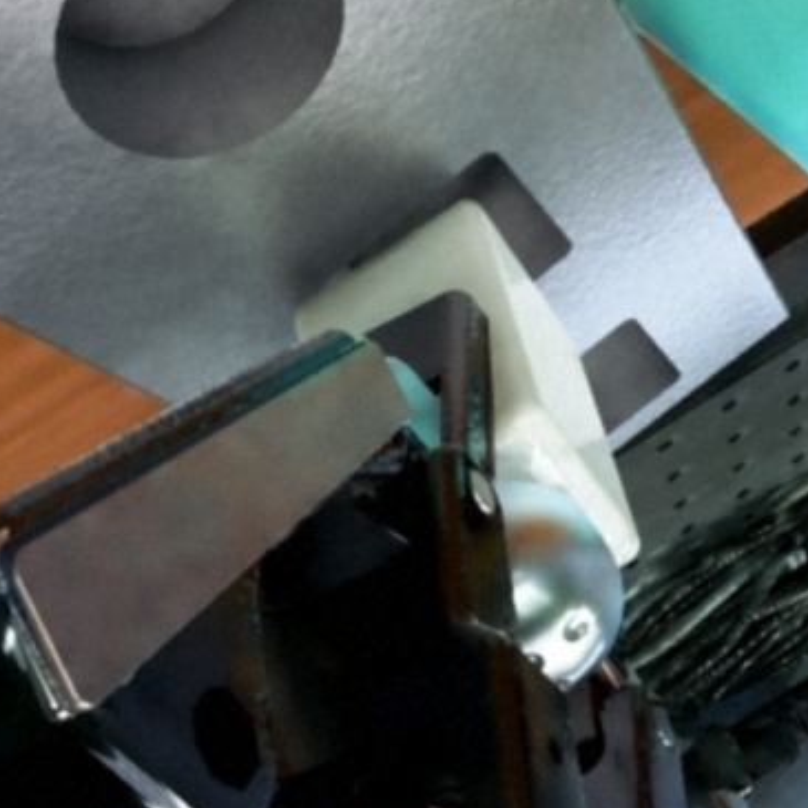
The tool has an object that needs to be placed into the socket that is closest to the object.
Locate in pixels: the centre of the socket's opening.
(453, 269)
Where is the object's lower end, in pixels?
(438, 329)
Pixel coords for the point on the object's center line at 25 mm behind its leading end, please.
(459, 407)
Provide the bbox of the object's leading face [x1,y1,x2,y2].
[288, 190, 579, 455]
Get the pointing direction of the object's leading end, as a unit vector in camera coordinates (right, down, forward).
[-0.17, -0.46, 0.87]
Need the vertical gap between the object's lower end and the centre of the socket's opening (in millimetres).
10.9
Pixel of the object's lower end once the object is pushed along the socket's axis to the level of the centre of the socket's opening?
(409, 285)
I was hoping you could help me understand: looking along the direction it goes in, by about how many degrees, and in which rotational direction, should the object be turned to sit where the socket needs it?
4° counterclockwise
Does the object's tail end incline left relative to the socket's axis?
Yes
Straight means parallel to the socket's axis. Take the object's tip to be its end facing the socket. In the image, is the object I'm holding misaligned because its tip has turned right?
Yes
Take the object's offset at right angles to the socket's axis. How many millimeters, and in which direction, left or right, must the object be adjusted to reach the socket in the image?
7.7 mm, right
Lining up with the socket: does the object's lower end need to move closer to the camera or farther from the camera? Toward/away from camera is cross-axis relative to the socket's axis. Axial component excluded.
Farther
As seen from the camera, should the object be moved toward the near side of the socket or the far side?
far
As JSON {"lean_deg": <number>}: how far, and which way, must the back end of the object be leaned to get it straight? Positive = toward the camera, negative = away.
{"lean_deg": -28}
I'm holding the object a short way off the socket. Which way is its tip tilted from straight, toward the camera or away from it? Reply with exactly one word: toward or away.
away
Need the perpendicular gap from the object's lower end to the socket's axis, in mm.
8.2
